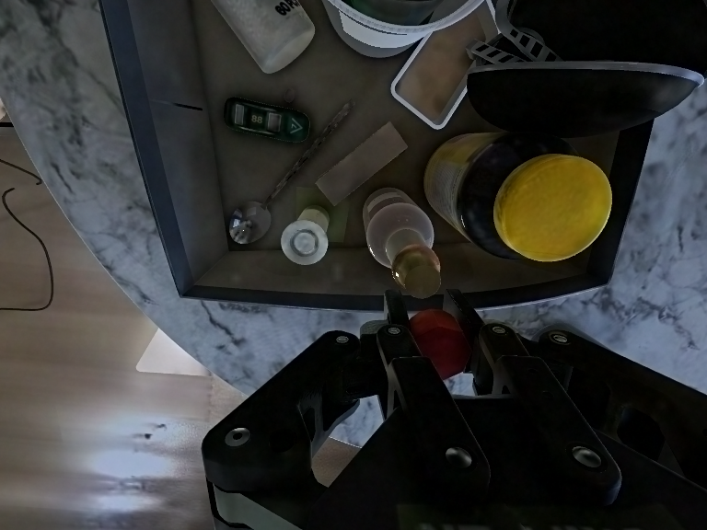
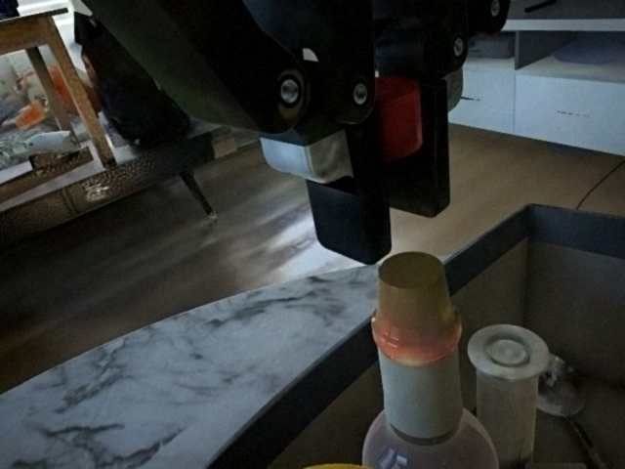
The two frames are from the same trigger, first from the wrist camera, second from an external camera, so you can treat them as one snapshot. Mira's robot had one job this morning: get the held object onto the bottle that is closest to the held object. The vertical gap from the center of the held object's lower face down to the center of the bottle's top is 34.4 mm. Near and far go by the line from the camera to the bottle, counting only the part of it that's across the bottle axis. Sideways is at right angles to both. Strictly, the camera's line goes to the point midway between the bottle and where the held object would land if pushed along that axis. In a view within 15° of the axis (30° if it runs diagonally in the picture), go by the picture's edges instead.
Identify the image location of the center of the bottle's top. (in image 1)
[422, 282]
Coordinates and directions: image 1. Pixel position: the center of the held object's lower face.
[431, 334]
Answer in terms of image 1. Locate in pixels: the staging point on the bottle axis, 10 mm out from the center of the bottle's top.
[426, 290]
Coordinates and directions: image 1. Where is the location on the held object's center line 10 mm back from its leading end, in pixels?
[437, 347]
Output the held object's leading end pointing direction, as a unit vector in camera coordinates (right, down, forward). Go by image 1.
[-0.01, -0.32, 0.95]
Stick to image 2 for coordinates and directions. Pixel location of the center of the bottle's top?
[410, 269]
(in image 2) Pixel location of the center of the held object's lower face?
[375, 145]
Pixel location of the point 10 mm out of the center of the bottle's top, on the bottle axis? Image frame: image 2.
[407, 238]
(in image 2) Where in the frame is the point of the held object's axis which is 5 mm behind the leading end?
[373, 127]
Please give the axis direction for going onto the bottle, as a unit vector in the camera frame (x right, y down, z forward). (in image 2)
[0.17, 0.85, 0.49]
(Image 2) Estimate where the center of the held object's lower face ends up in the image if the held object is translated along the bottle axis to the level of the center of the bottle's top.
[389, 255]
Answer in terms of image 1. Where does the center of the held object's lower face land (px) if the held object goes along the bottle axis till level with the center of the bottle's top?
[416, 299]
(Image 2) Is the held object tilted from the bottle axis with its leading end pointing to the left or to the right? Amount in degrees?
Left, 0.5°
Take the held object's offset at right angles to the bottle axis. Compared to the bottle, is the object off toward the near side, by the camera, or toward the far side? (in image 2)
Toward the far side, 7.8 mm.
